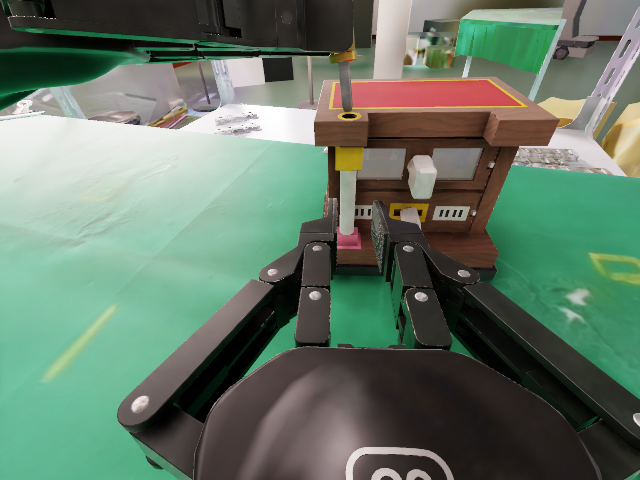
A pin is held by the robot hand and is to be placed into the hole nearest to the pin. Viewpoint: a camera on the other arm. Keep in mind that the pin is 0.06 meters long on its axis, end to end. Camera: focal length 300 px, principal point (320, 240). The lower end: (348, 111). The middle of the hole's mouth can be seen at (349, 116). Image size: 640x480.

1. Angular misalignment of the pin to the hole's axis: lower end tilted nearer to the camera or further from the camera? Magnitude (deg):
Nearer, 11.9°
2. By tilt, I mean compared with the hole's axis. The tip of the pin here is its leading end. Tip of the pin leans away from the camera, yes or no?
No
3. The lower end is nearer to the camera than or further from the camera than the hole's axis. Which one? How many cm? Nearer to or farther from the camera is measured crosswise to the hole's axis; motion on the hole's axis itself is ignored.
Further, 0.43 cm
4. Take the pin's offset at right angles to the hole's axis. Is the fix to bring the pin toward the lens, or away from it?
Toward the lens, 4.3 mm.
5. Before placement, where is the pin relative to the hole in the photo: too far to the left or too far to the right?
It's too far to the left.
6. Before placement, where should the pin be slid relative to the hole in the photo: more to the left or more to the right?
It should be slid more to the right.
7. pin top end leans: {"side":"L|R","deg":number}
{"side":"L","deg":7.3}
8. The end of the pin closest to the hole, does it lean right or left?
It leans right.
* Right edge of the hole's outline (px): (356, 116)
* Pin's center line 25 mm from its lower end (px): (343, 59)
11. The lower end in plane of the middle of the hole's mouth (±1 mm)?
Yes
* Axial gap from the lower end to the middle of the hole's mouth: 0.10 cm
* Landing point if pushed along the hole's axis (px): (347, 113)
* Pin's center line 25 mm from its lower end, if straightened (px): (349, 59)
